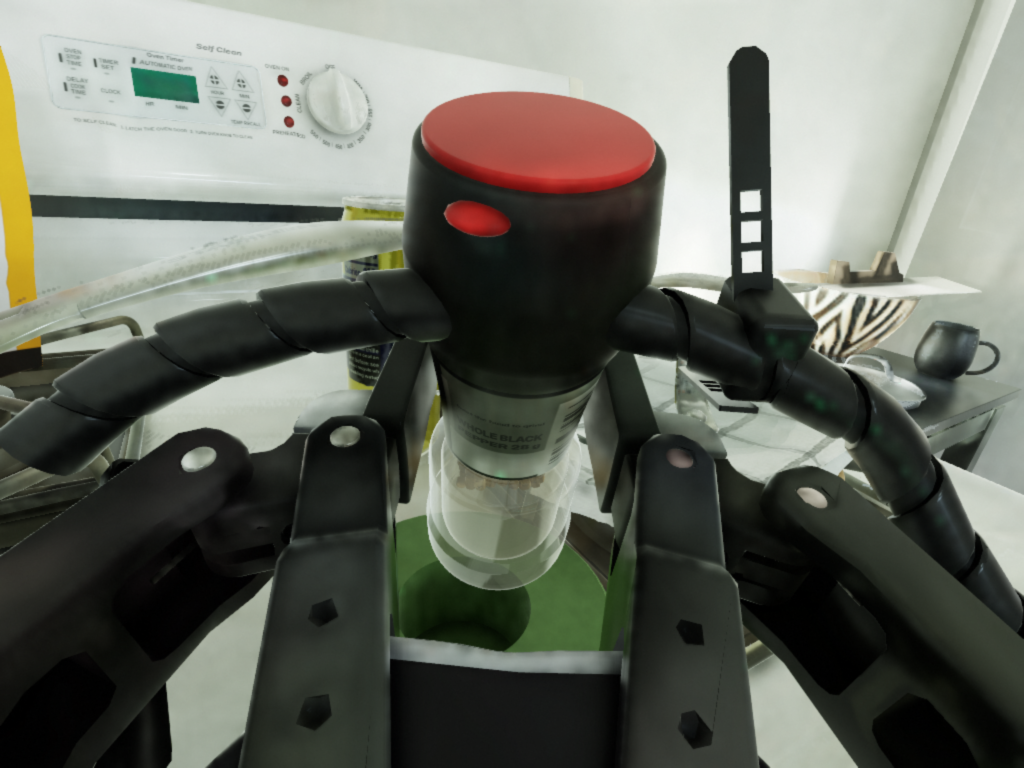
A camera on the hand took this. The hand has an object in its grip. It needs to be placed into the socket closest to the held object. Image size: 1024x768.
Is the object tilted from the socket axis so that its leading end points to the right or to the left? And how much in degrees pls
0°
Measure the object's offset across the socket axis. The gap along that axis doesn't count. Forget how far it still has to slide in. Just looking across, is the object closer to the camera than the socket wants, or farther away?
farther away
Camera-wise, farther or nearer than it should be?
Farther
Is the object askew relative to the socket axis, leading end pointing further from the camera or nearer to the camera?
further
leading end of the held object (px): (497, 525)
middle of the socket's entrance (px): (464, 603)
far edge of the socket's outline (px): (469, 556)
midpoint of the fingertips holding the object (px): (512, 351)
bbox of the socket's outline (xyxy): [395, 556, 530, 661]
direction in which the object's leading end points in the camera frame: [-0.07, 0.68, 0.73]
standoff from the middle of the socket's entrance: 28 mm
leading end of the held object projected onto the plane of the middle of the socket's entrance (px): (491, 594)
